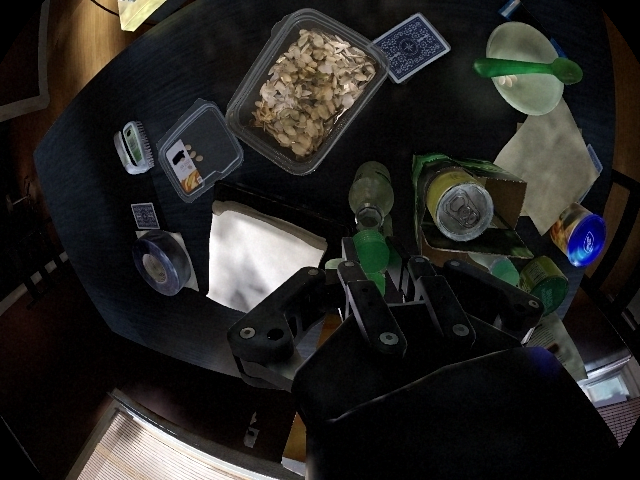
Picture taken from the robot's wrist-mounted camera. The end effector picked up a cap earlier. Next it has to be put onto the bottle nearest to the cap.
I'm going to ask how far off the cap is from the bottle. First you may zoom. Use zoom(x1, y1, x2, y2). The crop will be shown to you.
zoom(340, 180, 440, 280)
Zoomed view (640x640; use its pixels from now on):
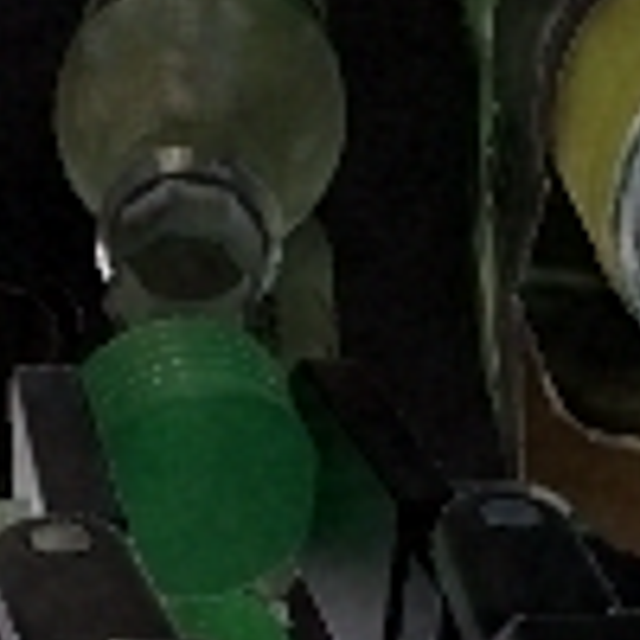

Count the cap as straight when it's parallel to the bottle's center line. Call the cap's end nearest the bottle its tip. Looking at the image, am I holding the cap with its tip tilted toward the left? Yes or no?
Yes

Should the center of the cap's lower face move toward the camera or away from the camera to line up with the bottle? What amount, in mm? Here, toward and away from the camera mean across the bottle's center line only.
toward, 0.4 mm
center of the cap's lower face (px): (172, 417)
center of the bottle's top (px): (182, 295)
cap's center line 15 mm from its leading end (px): (197, 488)
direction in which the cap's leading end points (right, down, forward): [-0.01, -0.46, 0.89]
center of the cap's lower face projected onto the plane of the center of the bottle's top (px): (184, 298)
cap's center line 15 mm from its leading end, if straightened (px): (164, 489)
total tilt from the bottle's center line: 13 degrees
